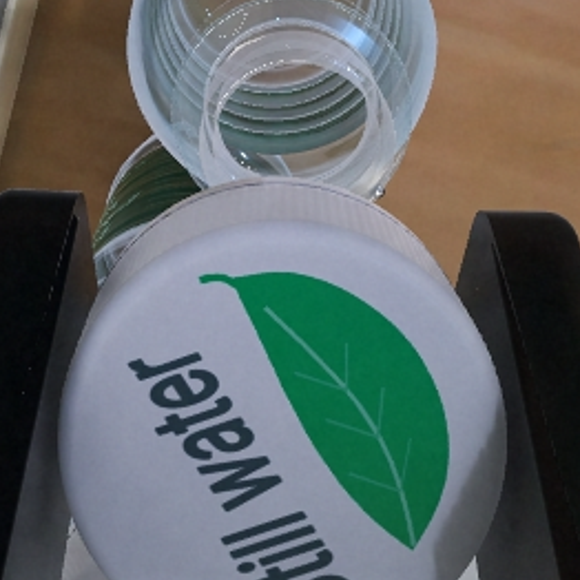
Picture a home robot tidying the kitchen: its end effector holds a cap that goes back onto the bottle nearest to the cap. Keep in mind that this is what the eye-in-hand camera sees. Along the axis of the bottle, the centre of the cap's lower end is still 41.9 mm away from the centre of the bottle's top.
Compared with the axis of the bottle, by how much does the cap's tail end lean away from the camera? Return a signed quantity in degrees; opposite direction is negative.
-9.4
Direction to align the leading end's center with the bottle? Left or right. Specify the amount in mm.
5 mm right
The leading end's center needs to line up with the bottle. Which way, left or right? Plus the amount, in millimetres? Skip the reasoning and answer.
5 mm right
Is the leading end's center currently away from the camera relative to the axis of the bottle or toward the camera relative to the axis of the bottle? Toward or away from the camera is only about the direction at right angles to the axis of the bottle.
Away
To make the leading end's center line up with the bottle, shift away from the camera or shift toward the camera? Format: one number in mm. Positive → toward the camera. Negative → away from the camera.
+6
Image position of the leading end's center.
x=275, y=366
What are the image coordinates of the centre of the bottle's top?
x=297, y=147
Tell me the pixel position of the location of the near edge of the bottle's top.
x=287, y=49
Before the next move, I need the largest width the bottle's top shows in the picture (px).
200
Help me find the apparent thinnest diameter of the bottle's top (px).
190
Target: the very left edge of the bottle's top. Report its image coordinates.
x=197, y=156
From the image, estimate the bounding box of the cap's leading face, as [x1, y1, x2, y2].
[84, 176, 467, 553]
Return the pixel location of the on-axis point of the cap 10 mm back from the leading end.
x=279, y=416
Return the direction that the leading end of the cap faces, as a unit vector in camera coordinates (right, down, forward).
[0.01, -0.04, 1.00]
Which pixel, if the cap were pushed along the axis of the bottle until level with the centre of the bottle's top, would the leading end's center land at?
x=266, y=195
